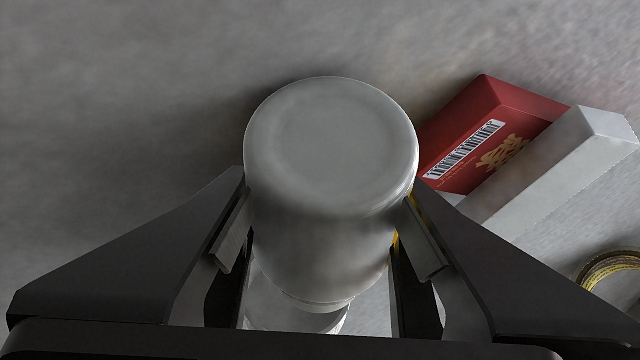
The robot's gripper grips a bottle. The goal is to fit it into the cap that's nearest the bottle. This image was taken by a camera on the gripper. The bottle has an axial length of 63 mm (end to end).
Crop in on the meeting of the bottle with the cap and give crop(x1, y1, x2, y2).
crop(130, 50, 440, 360)
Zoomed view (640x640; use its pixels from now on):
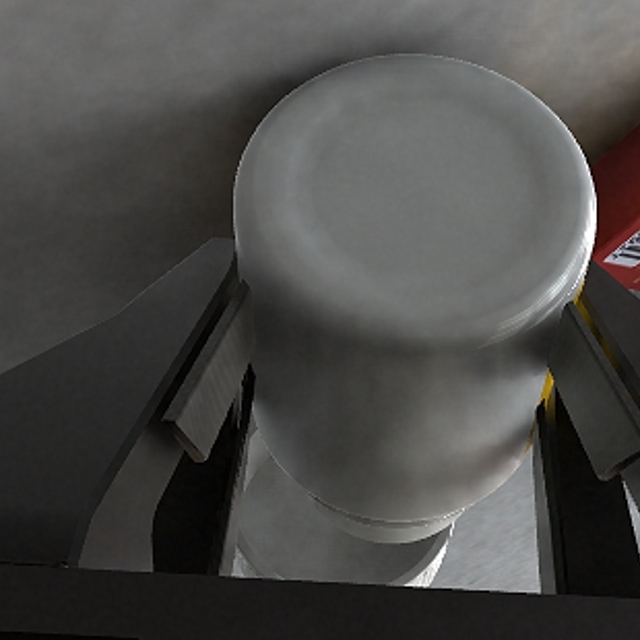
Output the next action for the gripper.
Shift the bottle 6.4 mm left and 2.5 mm towards the camera. Then slide it straight in.
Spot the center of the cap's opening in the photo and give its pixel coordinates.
[341, 489]
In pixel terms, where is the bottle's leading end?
[390, 456]
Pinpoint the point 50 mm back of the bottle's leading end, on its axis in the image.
[410, 254]
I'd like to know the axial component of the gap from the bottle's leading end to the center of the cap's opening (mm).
6.4 mm
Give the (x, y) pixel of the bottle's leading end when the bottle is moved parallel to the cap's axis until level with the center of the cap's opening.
[388, 476]
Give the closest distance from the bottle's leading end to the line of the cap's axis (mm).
6.9 mm
